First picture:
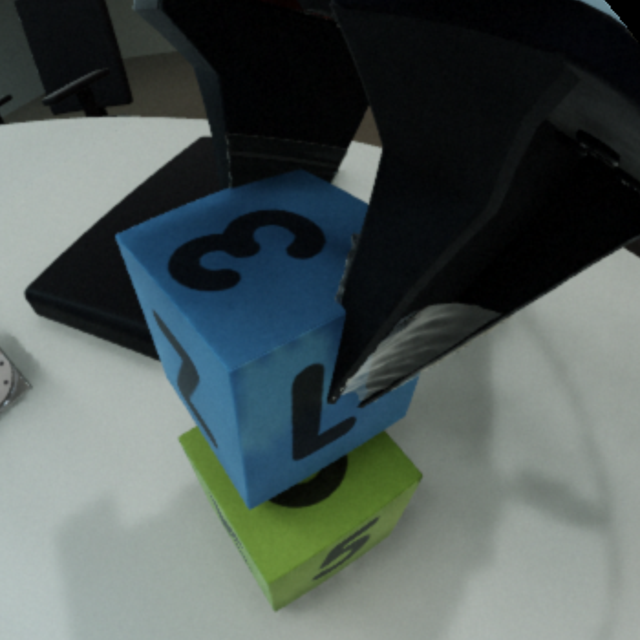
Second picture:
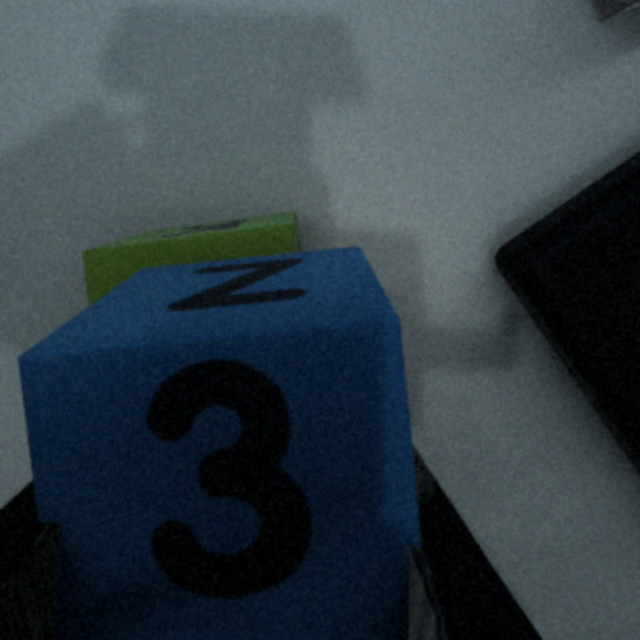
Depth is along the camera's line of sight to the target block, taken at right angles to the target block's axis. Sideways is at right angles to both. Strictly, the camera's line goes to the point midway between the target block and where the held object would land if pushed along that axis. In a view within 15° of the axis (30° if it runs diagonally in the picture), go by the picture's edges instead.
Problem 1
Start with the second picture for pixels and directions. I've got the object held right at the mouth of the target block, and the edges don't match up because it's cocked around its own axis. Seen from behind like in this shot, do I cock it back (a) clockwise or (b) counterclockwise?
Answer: b

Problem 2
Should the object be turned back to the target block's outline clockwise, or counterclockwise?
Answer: counterclockwise

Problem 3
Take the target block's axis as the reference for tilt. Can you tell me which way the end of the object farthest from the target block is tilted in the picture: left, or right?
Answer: Right

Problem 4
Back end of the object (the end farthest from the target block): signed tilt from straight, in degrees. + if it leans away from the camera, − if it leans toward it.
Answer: 3°

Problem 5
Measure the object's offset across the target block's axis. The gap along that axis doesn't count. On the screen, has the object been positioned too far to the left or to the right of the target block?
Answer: It has been positioned too far to the right.

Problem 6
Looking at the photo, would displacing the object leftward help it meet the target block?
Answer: Yes

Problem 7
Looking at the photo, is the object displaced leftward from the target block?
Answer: No

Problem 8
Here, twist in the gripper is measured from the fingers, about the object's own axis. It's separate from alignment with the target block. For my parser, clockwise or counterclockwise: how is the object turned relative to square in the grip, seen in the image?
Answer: counterclockwise

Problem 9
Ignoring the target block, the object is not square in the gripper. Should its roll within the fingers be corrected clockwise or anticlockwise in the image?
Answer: Clockwise
